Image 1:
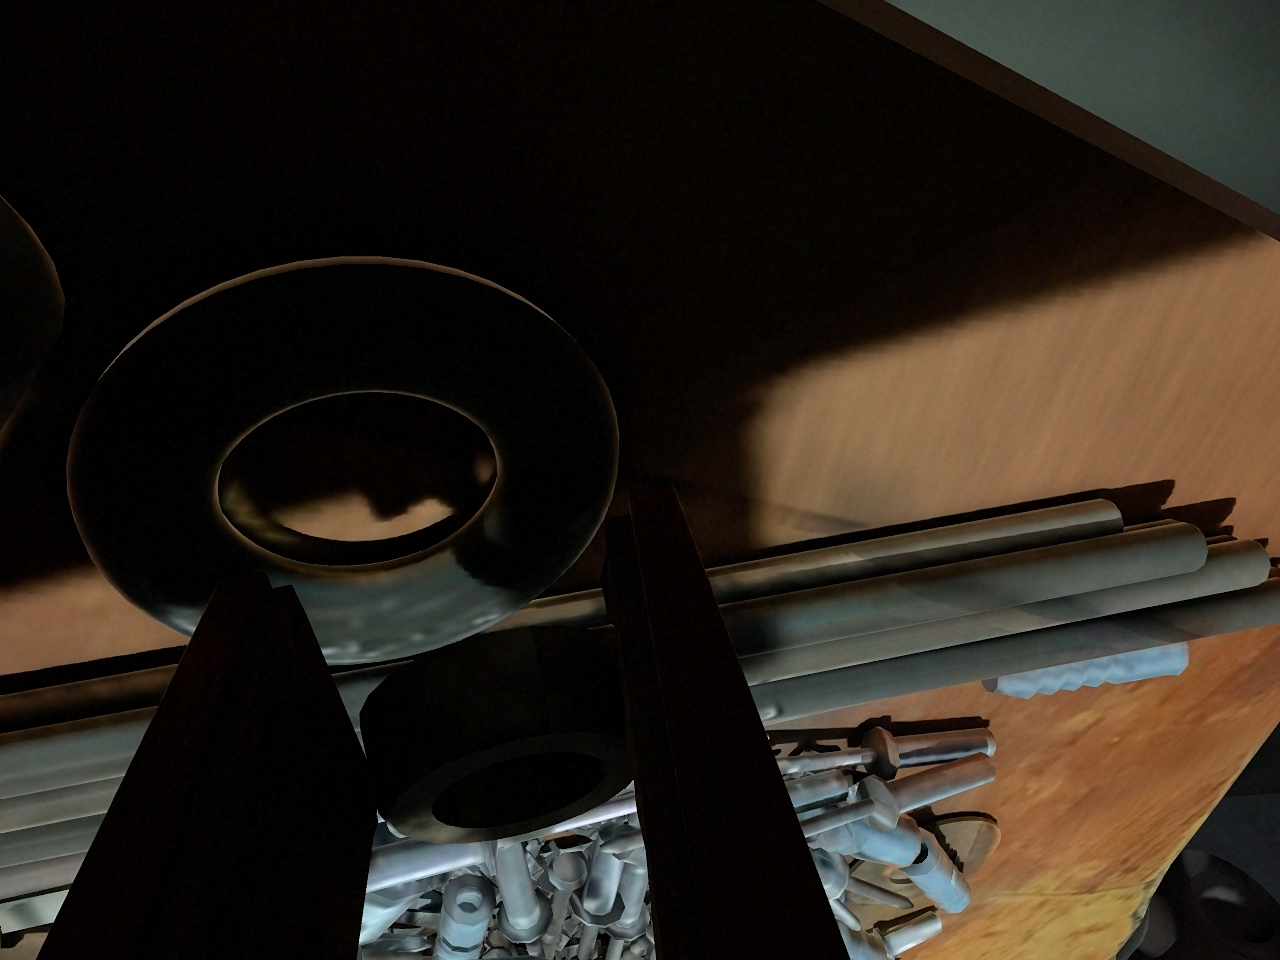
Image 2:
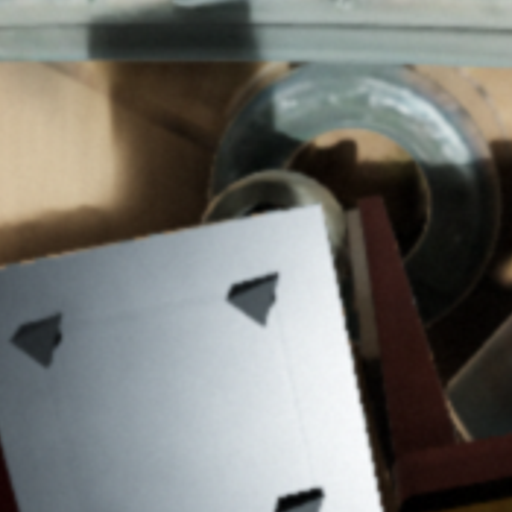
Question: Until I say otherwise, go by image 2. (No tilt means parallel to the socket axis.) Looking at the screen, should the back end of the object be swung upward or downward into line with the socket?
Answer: downward
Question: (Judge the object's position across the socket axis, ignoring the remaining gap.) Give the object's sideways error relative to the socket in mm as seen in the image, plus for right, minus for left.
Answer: -9 mm
